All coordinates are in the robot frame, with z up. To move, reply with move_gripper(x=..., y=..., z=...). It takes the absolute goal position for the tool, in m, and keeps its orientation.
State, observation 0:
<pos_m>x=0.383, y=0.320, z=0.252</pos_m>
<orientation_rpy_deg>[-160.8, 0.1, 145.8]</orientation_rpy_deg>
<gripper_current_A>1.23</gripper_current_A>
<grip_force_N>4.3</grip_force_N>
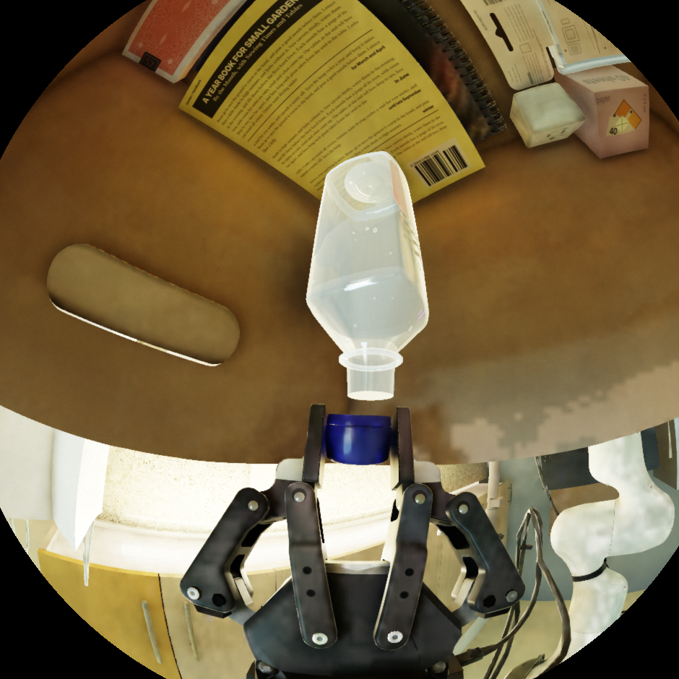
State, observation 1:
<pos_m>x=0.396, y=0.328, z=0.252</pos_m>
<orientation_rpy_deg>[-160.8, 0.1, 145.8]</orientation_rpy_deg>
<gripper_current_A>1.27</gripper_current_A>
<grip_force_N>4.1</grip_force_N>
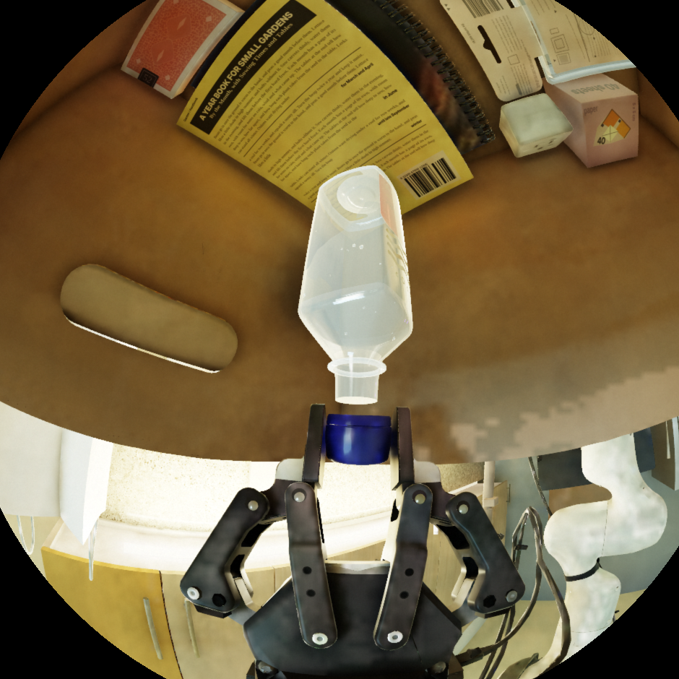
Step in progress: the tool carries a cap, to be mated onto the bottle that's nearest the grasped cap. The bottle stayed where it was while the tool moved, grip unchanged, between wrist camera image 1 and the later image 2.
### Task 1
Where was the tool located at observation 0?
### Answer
x=0.383, y=0.320, z=0.252
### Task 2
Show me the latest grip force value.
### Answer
4.1 N
